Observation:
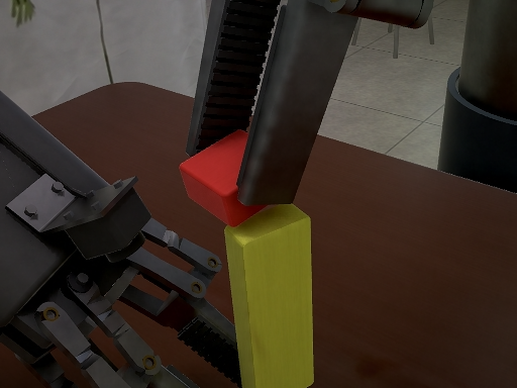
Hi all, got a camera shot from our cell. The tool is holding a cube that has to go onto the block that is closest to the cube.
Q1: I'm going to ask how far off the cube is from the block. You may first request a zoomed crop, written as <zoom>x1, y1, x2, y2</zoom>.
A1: <zoom>140, 100, 370, 330</zoom>
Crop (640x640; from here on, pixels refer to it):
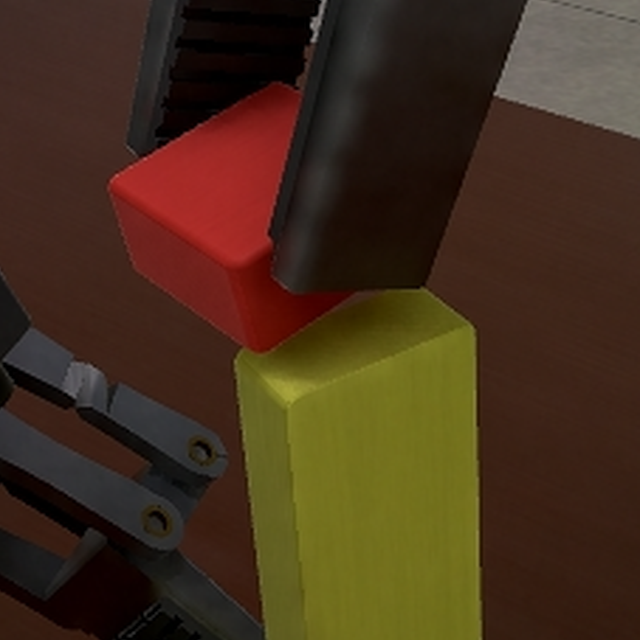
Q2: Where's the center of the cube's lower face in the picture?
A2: (280, 256)
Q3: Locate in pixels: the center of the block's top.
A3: (355, 334)
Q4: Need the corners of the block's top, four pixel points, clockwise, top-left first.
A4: (232, 347), (417, 274), (476, 321), (286, 400)
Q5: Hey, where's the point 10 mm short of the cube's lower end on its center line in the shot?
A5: (265, 197)
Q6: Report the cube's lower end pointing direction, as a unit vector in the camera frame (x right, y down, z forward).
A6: [0.18, 0.77, 0.61]
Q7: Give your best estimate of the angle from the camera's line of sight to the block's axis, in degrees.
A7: 55
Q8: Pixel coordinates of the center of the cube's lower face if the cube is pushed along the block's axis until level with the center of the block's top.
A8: (282, 275)
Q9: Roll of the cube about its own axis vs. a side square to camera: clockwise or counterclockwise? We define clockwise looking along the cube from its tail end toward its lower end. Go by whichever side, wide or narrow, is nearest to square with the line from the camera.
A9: Counterclockwise
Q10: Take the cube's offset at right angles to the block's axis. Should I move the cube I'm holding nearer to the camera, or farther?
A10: I should move it nearer.
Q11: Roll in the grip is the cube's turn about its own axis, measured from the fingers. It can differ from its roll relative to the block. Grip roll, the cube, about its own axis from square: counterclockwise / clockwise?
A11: Counterclockwise
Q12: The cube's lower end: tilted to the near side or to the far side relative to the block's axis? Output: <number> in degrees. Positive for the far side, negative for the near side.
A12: 5
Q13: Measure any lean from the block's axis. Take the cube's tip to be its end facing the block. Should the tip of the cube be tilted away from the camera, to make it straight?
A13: No
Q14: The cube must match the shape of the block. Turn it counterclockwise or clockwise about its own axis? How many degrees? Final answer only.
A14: 7° clockwise
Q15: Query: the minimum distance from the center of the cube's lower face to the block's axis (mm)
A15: 17.4
